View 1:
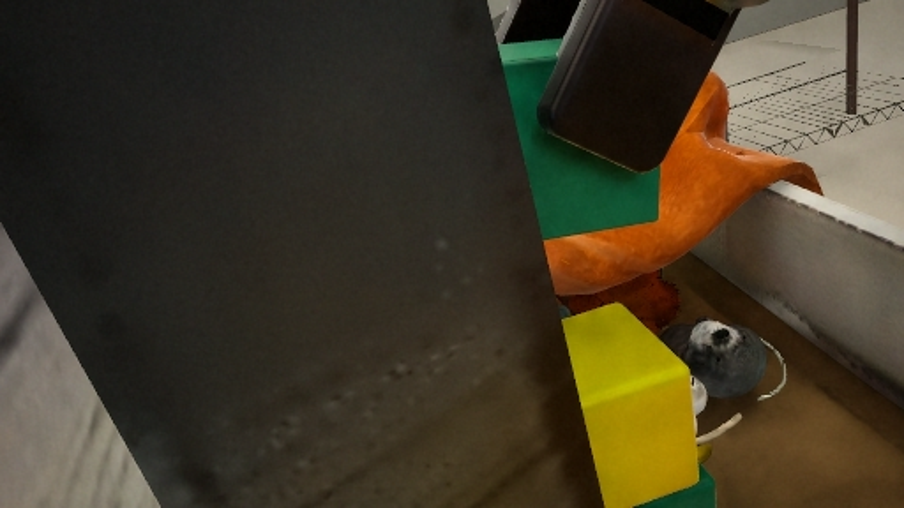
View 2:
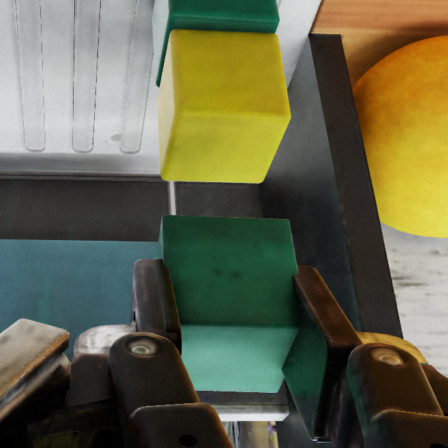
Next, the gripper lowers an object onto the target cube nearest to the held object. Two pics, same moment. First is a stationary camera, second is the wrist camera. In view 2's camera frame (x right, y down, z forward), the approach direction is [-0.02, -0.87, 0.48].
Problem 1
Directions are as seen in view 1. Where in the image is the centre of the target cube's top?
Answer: (583, 350)
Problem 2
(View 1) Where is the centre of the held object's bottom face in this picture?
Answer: (547, 211)
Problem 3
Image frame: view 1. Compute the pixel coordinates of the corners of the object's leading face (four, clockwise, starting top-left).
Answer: (450, 202), (585, 181), (660, 222), (497, 249)
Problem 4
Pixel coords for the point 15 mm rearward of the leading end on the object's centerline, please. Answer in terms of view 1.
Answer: (545, 130)
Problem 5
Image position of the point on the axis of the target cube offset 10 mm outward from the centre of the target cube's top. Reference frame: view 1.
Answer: (576, 307)
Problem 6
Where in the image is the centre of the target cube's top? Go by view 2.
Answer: (222, 153)
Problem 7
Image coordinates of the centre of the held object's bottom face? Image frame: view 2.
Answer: (216, 254)
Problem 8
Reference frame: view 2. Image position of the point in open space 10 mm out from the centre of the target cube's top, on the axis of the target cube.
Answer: (225, 185)
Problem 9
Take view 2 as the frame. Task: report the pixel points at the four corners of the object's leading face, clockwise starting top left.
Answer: (162, 213), (289, 218), (264, 290), (151, 287)
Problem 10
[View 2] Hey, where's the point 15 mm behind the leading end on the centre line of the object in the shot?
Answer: (221, 306)
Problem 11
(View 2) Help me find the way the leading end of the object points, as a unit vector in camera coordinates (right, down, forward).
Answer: [0.01, -0.78, 0.62]
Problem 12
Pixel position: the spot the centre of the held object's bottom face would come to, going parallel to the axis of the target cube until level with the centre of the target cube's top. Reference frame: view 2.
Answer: (207, 155)
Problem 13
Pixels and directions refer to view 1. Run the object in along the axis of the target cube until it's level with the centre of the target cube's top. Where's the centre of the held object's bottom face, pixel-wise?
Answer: (570, 342)
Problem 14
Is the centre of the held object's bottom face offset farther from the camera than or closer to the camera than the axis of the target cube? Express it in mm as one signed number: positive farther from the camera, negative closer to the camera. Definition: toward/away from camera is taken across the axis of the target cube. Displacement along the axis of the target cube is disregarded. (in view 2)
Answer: 0.1
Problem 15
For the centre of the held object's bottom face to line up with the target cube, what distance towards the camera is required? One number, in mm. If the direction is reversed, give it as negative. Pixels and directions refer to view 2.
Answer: 0.1
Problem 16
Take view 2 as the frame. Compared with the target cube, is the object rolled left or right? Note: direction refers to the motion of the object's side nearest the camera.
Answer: Left
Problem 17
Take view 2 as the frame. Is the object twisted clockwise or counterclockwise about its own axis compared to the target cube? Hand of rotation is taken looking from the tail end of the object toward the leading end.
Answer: Counterclockwise
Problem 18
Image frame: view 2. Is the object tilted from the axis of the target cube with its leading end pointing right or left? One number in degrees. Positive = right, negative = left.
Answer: 0.0
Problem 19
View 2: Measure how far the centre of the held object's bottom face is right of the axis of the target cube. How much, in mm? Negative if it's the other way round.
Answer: -4.0
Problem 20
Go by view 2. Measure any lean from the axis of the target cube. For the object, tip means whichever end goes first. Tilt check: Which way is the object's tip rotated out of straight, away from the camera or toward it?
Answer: The tip is rotated 9.6° away from the camera.
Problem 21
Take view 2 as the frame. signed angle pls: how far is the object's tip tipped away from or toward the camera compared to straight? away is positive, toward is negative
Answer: +9.6°
